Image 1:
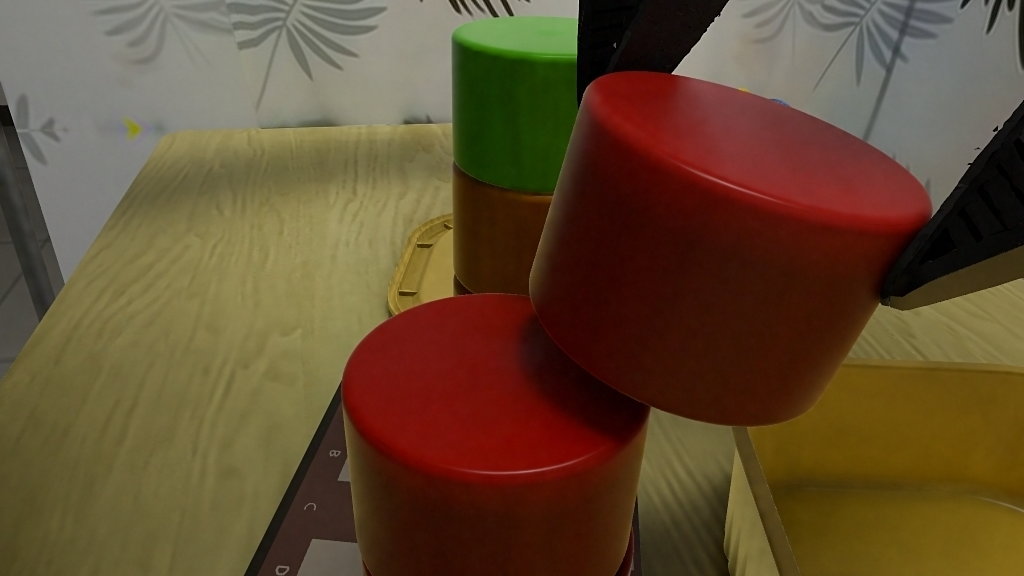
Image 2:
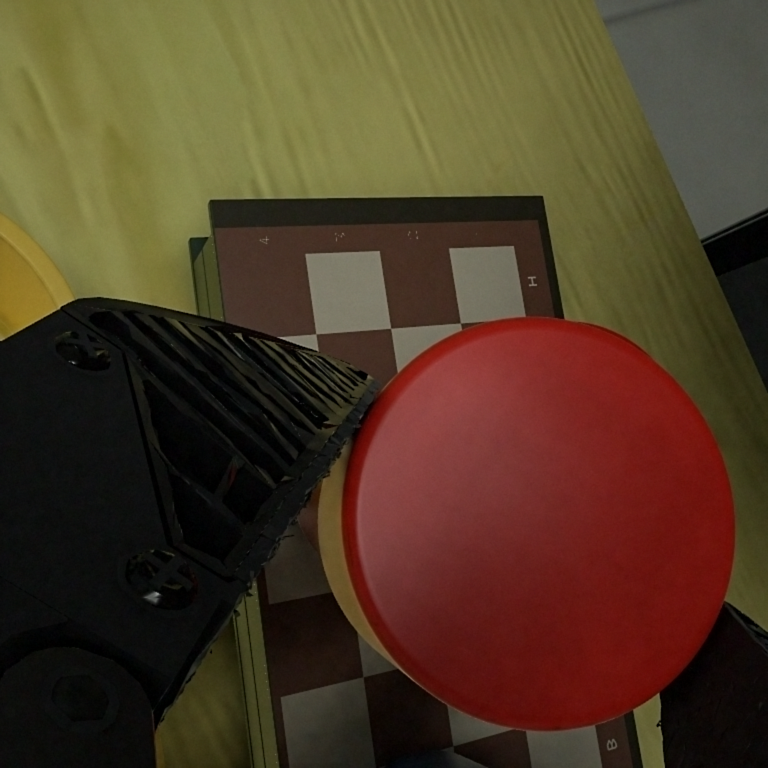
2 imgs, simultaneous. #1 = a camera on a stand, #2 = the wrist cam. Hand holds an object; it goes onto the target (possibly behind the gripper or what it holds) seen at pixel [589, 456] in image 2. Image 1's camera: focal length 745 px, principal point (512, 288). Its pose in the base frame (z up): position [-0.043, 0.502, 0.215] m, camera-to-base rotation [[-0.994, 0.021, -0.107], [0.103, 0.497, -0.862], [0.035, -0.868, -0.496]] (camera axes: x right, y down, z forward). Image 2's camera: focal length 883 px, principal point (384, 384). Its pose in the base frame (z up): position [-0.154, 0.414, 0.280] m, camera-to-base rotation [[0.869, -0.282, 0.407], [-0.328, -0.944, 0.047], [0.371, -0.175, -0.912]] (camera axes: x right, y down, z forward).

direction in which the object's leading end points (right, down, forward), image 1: [-0.24, 0.82, 0.52]
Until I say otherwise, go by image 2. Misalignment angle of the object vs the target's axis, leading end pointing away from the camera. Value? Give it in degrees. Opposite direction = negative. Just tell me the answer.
12
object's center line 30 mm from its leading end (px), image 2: (532, 516)
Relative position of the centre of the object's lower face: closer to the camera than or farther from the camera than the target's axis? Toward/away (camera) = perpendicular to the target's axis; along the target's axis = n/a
closer
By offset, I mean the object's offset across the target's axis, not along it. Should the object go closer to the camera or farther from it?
Farther
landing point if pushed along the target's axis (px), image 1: (667, 354)
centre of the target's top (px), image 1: (498, 366)
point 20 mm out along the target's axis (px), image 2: (657, 444)
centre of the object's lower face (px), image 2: (474, 521)
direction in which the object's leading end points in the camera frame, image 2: [-0.17, 0.17, 0.97]
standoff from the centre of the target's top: 6.6 mm
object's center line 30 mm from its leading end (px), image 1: (739, 172)
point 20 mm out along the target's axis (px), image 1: (501, 266)
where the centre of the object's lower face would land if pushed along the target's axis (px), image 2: (457, 522)
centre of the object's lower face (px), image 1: (672, 324)
